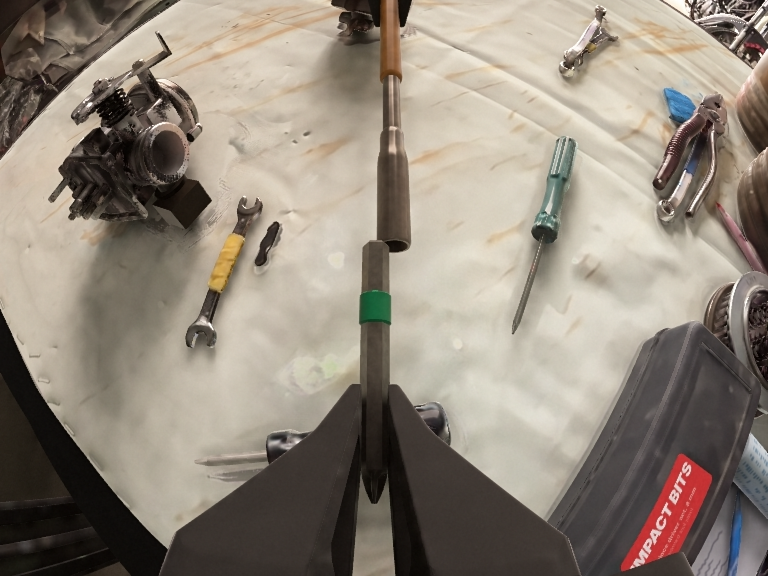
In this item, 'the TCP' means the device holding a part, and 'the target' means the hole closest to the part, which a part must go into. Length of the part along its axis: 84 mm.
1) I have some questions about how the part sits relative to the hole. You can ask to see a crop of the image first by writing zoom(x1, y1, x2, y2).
zoom(320, 210, 450, 340)
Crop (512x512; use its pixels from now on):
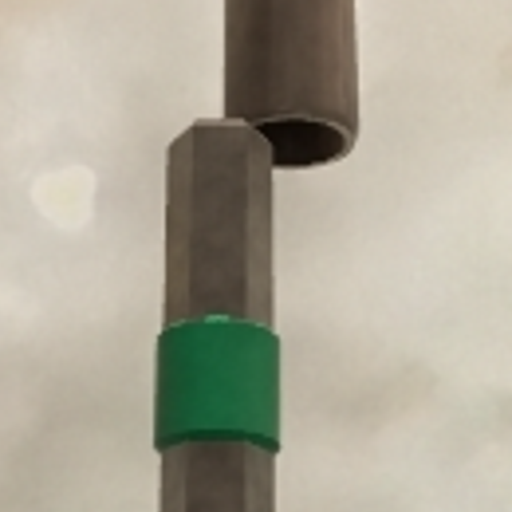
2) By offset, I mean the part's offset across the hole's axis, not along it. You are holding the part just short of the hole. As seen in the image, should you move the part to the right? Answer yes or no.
Yes
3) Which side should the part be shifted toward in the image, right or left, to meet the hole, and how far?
Right, 6 mm
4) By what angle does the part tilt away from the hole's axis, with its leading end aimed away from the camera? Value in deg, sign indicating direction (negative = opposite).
2
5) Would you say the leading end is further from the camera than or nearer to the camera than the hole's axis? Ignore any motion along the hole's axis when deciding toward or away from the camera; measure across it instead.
nearer
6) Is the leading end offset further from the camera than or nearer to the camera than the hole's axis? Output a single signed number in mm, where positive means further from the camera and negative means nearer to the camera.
-3
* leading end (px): [220, 138]
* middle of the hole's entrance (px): [291, 143]
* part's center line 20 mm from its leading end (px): [218, 354]
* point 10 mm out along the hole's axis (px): [292, 247]
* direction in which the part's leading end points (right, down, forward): [0.00, -0.93, 0.37]
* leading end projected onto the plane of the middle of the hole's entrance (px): [220, 126]
